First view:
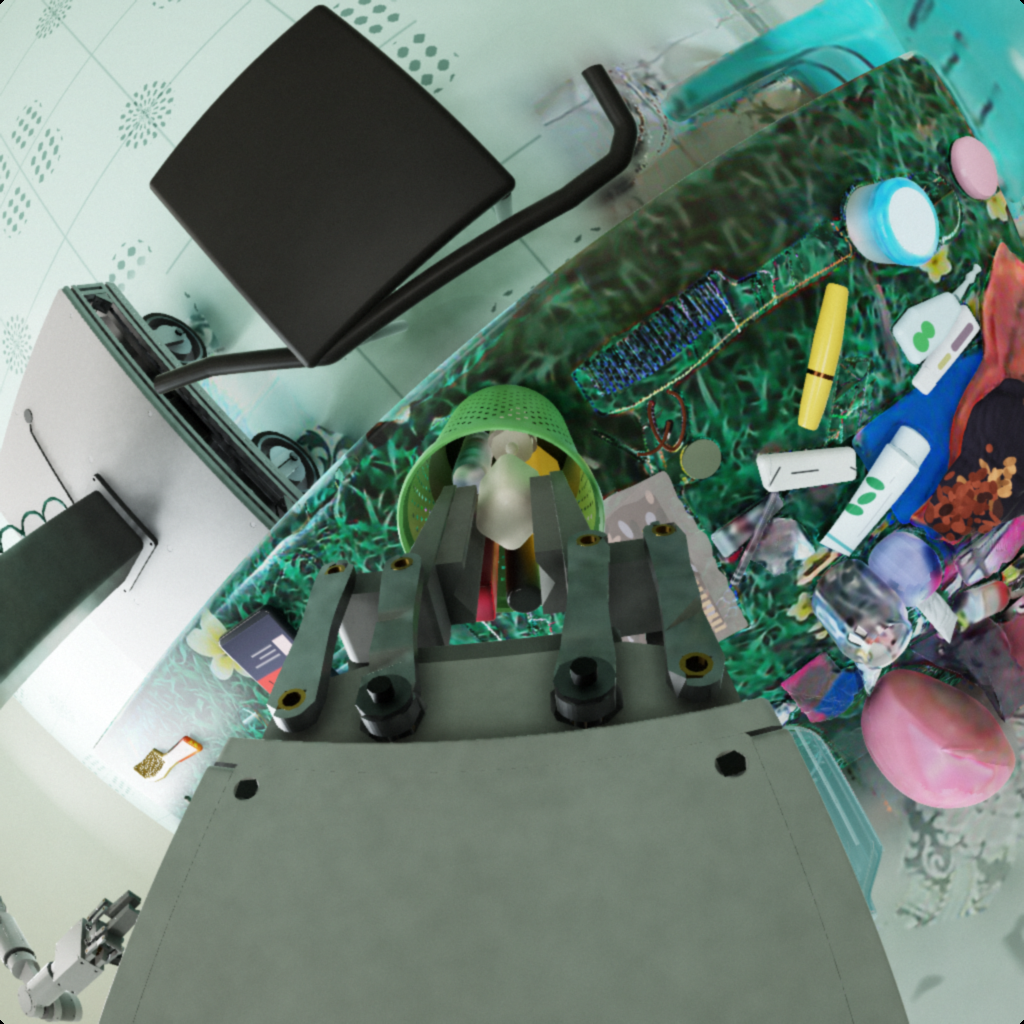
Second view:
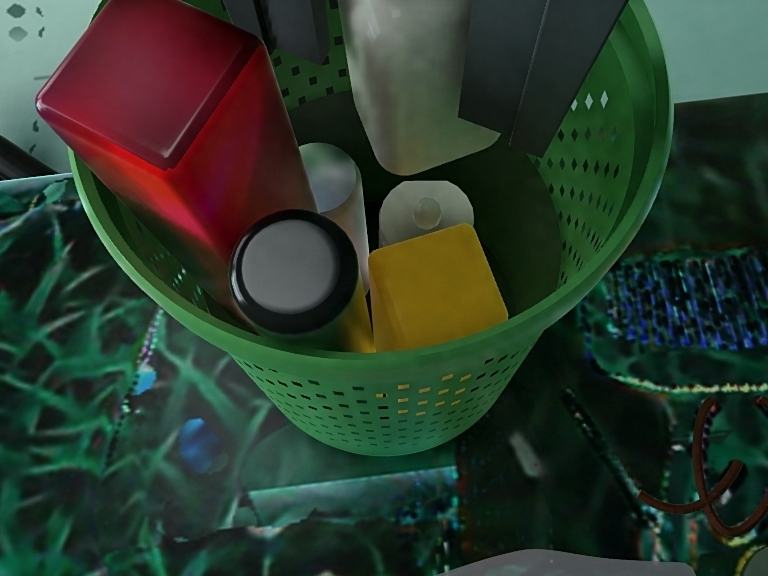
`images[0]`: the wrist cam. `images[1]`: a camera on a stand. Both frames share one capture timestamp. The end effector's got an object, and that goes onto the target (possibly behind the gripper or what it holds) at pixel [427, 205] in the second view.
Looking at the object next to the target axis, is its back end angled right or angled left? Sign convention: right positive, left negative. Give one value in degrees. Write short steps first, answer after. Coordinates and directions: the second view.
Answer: Leading end at (427, 110)
20 mm back along its center line: (427, 34)
If it were straight, that would be at (432, 26)
The difference has a component of 4.1 px left
At about 7.25 px/mm, that's 4.1 / 7.25 = 0.6 mm
Its back end leans asin(0.6 / 20) = 2° that way, so its leading end points right
Answer: -2
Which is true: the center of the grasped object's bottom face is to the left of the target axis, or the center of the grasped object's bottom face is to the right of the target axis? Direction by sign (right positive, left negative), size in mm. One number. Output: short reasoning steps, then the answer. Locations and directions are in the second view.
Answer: Leading end at (427, 110), target at (427, 205)
Gap along the axis ≈ 36.5 mm
Pushed straight on, it lands at (421, 210)
Its miss has a component of 5.8 px left
Scale that way ≈ 4.73 px/mm
Offset = 5.8 / 4.73 = 1.2 mm
Answer: -1.2
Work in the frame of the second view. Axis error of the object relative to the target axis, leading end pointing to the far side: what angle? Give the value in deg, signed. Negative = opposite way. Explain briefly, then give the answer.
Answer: If it were straight, the object would be seen about 34° from end-on
It's seen about 30° from end-on
Its back end leans 34 - 30 = 4° to the near side, so its leading end points to the far side
Answer: +4
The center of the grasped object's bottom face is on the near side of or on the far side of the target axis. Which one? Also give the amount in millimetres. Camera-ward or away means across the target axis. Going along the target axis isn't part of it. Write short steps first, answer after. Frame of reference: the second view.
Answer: The second view: leading end at (427, 110), target at (427, 205)
The first view: leading end at (509, 481), target at (511, 451)
Let g be the gap along the axis, d the offset away from the second view's camera, and s the offset to the right in the second view
s ≈ -1.2 mm
In the second view it looks 15.4 mm out along the axis: 0.46 g + 0.89 d + 0.01 s = 15.4
In the first view it looks 12.7 mm out along the axis: 0.3 g - 0.82 d - 0.49 s = 12.7
Solving: g = 36.4 mm, d = -1.5 mm
Answer: near side, 1.5 mm
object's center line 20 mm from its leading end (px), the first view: (509, 504)
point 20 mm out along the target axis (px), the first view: (511, 464)
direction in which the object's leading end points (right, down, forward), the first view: [0.00, -0.48, 0.88]
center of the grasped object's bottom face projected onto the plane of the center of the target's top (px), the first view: (510, 454)
